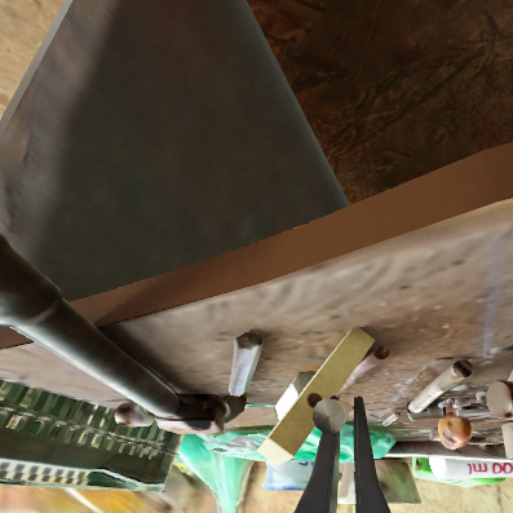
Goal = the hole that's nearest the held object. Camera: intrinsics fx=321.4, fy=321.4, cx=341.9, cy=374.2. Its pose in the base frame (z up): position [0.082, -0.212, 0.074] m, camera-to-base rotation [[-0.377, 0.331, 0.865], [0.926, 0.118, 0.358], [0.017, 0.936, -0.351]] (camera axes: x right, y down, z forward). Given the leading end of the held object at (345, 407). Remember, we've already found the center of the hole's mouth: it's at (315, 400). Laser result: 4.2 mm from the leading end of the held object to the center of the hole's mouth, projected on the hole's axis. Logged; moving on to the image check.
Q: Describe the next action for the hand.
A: Swing the held object's tail end 22° to the right and 16° toward the top of the picture, pivoting on its leading end. Shift the held object 13 mm to the left and 3 mm toward the top of the picture. Then slide it straight in.

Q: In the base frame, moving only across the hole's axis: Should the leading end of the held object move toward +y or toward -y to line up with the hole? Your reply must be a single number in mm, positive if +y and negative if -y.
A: -13

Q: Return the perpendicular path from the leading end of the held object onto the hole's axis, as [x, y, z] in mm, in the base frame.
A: [0.4, -12.9, -3.3]

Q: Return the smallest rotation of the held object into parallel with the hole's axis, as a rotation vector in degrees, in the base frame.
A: [0, -16, -23]

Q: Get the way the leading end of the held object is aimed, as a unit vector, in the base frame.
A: [0.87, 0.41, -0.27]

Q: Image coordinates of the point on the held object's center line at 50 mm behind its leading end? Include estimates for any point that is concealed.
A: (340, 410)

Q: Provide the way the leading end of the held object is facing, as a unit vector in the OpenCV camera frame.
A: [0.04, 0.09, 1.00]

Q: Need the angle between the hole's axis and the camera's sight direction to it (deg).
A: 22°

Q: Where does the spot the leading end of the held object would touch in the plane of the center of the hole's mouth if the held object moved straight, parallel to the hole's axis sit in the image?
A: (342, 409)

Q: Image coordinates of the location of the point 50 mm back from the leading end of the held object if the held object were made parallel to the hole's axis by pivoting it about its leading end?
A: (404, 367)

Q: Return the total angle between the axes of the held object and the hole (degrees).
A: 28°
